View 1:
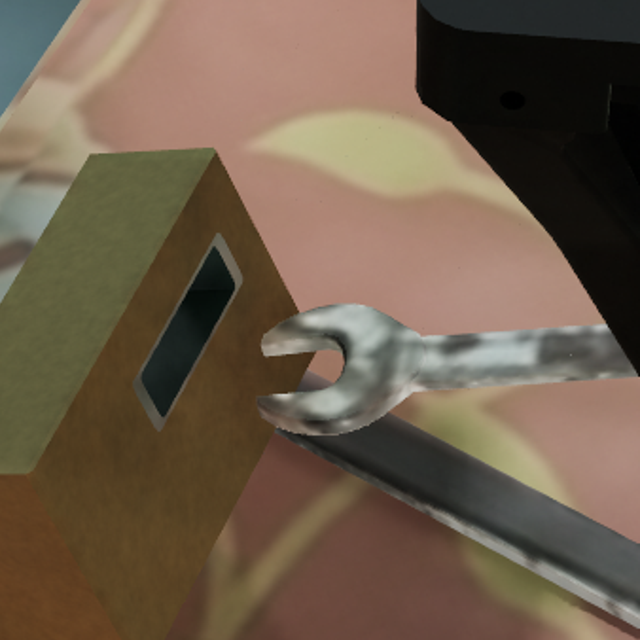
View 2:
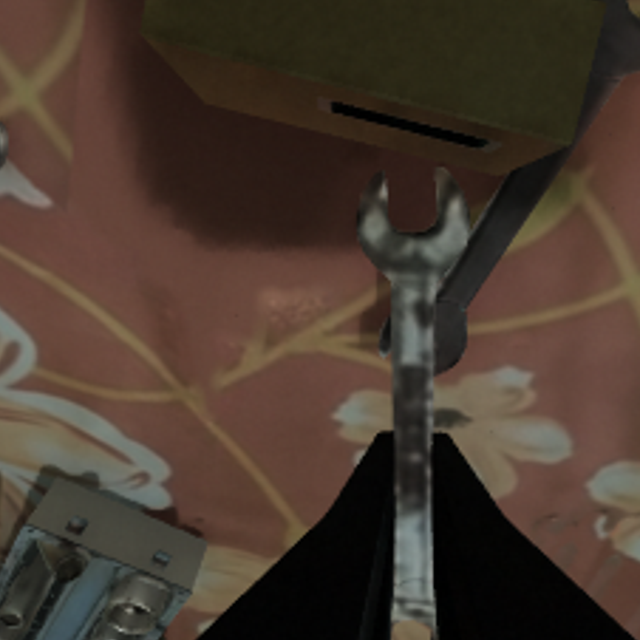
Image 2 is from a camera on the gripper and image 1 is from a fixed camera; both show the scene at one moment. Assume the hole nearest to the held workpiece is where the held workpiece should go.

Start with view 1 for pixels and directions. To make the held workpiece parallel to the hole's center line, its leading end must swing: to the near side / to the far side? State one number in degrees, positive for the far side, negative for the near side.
17
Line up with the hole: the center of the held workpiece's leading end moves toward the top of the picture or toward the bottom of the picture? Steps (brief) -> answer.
Leading end at (258, 374), hole at (189, 330)
Gap along the axis ≈ 4.2 mm
Pushed straight in, it lands at (230, 374)
Its miss has a component of 44.4 px toward the bottom of the picture
Scale that way ≈ 8.0 px/mm
Offset = 44.4 / 8.0 = 5.6 mm
Answer: up
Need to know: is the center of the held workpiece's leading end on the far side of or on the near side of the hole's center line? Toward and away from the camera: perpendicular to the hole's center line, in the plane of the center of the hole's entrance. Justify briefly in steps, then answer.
View 1: leading end at (258, 374), hole at (189, 330)
View 2: leading end at (412, 167), hole at (408, 126)
Let g be the gap along the axis, d the offset away from view 1's camera, and s the offset downward in view 1
s ≈ 5.5 mm
In view 1 it looks 8.6 mm out along the axis: 0.84 g + 0.54 d = 8.6
In view 2 it looks 2.3 mm across the axis (right is positive): 0.68 d - 0.73 s = 2.3
Solving: g = 4.3 mm, d = 9.3 mm
Answer: far side
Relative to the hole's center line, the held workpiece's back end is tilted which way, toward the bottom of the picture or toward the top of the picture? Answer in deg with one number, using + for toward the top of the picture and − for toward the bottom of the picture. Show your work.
Leading end at (258, 374)
30 mm back along its center line: (495, 359)
If it were straight, that would be at (469, 370)
The difference has a component of 10.0 px toward the top of the picture
At about 8.21 px/mm, that's 10.0 / 8.21 = 1.2 mm
Its back end leans asin(1.2 / 30) = 2° that way, so its leading end points toward the bottom of the picture
Answer: 2
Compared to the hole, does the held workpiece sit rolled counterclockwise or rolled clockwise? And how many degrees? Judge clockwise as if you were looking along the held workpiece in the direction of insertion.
7° counterclockwise
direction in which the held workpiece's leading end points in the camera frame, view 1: [-0.94, 0.07, 0.33]
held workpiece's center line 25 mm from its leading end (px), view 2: (411, 309)
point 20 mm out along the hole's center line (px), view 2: (378, 255)
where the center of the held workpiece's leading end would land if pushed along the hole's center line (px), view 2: (418, 142)
